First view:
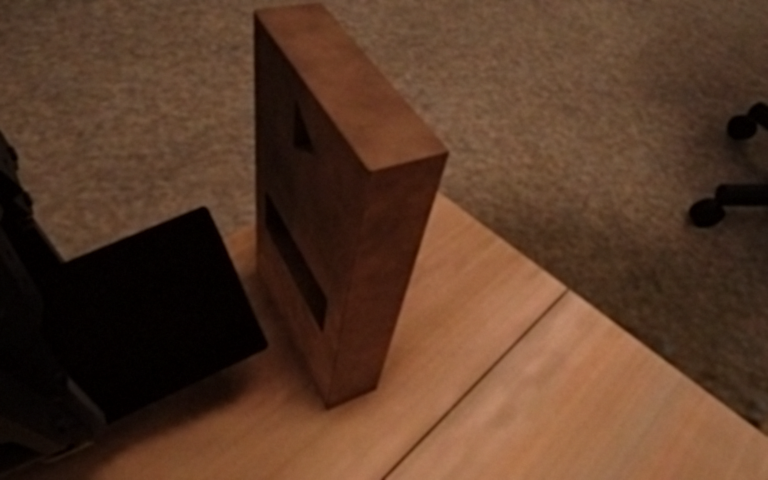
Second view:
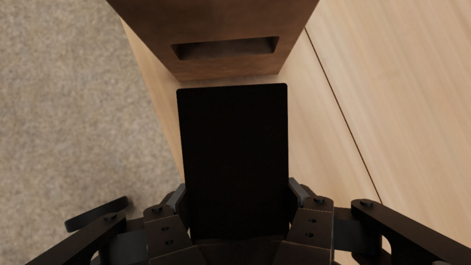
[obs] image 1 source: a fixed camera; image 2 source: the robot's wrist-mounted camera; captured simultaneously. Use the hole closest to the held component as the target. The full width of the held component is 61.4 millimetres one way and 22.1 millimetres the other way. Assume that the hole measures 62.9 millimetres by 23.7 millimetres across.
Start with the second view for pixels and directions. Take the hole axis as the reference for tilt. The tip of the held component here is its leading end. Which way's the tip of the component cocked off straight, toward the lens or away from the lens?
Toward

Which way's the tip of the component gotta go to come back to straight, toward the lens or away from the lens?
Away

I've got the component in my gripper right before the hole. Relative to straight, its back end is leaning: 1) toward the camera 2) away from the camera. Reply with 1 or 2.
2

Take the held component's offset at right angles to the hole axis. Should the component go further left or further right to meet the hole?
left

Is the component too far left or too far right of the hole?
right

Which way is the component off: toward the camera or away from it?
Toward the camera, 4.7 mm.
